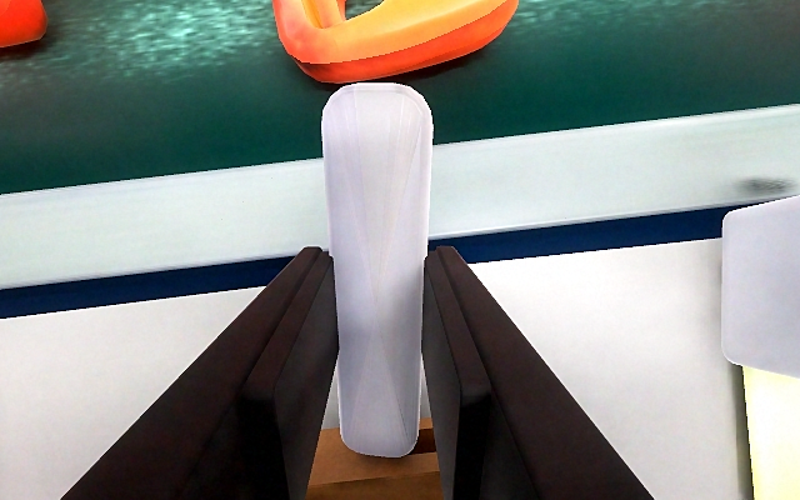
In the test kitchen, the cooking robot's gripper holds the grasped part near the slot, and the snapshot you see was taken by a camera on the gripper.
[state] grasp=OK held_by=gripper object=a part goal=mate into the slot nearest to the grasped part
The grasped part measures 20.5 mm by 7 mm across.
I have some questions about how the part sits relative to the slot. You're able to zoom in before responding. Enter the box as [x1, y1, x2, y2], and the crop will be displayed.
[150, 140, 510, 500]
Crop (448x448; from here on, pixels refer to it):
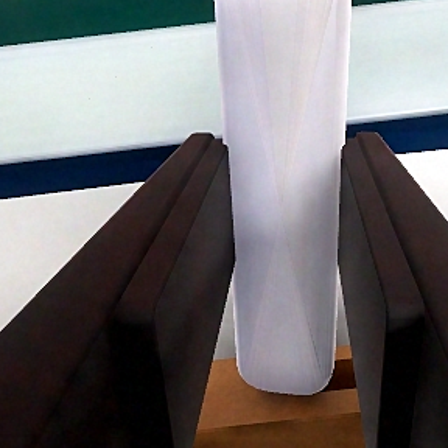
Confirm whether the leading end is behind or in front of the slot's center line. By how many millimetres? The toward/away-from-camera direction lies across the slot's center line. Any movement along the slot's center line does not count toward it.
1.5 mm in front
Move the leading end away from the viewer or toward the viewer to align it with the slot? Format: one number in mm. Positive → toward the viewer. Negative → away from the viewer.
-1.5
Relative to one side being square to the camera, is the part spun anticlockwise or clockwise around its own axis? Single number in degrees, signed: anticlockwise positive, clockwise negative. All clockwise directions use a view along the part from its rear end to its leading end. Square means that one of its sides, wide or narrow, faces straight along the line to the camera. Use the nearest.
-10
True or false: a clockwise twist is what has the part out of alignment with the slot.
True
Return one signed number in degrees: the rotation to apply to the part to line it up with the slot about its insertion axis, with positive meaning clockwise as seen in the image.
-7
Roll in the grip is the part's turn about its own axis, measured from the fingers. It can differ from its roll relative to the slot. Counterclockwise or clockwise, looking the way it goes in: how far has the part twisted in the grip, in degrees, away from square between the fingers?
clockwise, 8 degrees
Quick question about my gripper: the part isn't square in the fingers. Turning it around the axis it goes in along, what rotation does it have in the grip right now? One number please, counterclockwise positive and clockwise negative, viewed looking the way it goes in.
-8°
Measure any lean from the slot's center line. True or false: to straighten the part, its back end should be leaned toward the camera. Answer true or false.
false
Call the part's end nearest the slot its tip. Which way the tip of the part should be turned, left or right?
It should be turned to the right.
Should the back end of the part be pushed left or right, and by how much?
Left, 7°
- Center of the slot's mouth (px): [353, 372]
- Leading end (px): [285, 383]
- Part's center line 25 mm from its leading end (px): [284, 289]
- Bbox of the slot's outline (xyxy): [303, 353, 405, 392]
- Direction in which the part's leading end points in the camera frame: [-0.01, 0.94, 0.34]
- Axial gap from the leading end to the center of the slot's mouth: 1.1 mm
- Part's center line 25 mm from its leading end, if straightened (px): [270, 275]
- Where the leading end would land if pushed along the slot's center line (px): [286, 388]
